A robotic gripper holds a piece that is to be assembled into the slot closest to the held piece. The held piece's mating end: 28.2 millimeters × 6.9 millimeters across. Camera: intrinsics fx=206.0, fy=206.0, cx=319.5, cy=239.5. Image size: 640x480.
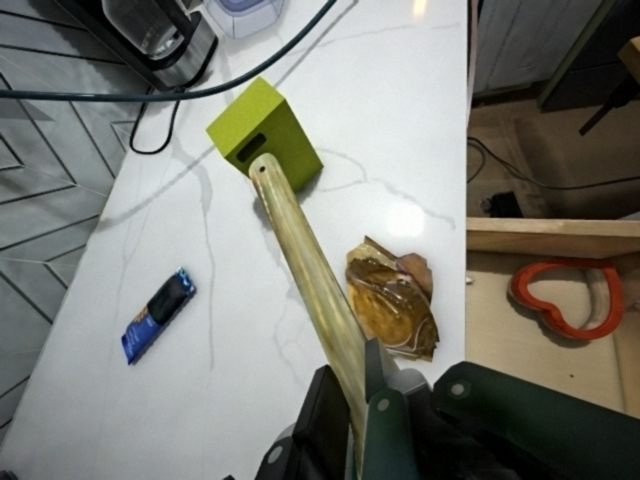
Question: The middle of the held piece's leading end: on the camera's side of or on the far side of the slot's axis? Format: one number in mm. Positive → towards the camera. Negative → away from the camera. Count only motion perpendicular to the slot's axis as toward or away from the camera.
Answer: -5
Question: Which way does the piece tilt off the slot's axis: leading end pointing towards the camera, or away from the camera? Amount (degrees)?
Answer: Away, 3°
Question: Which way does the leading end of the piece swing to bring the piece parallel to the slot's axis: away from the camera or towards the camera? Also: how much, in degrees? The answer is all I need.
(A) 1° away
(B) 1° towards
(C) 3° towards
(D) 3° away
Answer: C
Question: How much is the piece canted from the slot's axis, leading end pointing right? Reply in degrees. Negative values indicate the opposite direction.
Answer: +8
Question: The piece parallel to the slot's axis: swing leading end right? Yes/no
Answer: No
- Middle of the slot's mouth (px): (251, 147)
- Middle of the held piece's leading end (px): (258, 159)
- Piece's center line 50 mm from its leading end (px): (276, 197)
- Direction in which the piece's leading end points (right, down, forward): [-0.42, -0.78, 0.47]
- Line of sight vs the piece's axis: 36°
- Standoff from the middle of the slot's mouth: 12 mm
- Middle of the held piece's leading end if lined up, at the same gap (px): (256, 155)
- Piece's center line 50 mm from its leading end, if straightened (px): (285, 193)
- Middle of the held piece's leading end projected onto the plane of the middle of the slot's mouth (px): (253, 152)
